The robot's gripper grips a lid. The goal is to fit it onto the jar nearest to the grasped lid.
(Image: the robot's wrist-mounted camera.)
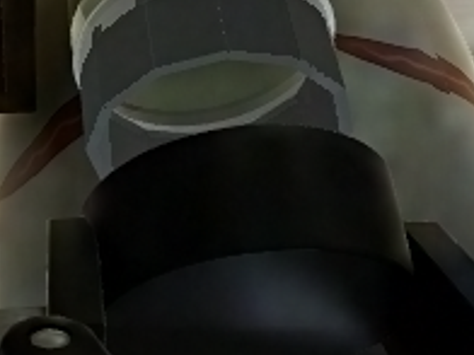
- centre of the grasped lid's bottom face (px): (232, 211)
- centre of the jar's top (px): (219, 142)
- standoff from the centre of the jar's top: 12.2 mm
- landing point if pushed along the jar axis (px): (221, 151)
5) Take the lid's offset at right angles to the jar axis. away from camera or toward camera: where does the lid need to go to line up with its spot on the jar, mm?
toward camera, 2.5 mm
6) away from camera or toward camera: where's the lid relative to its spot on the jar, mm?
away from camera, 2.5 mm
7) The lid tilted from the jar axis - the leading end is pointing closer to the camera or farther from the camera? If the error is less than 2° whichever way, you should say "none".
closer
